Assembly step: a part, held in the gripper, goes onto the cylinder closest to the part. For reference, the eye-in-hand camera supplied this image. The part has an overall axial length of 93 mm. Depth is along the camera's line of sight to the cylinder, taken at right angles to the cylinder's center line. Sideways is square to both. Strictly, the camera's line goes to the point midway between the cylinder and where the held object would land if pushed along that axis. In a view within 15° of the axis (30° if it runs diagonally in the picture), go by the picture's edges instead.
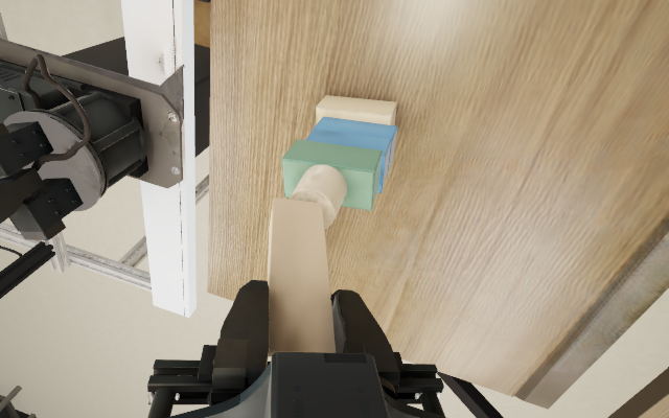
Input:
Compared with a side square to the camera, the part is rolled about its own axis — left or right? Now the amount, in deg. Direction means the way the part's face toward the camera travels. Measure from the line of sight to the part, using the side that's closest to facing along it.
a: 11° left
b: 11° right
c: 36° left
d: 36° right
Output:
b

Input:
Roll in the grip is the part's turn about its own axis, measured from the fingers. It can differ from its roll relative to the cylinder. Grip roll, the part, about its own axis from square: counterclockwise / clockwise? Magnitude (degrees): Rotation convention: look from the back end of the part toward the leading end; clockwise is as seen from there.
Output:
clockwise, 1°

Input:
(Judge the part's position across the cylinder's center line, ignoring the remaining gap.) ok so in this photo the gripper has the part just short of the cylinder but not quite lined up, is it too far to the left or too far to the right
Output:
too far to the left

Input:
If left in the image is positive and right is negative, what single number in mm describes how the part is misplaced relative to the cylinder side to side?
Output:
+7 mm

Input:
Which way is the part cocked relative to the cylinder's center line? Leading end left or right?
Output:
left

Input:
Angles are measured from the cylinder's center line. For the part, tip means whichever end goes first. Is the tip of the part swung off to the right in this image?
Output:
No.

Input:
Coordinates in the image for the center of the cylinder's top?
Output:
[310, 211]

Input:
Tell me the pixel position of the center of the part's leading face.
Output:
[295, 213]

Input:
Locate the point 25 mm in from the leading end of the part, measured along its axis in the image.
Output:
[296, 241]

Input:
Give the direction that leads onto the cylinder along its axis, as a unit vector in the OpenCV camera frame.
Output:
[0.25, -0.55, 0.80]

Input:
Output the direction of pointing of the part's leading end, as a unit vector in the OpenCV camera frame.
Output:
[-0.10, -0.57, 0.81]

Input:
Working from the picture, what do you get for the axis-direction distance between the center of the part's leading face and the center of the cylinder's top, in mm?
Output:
8 mm

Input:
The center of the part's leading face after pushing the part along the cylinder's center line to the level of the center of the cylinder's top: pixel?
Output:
[300, 205]
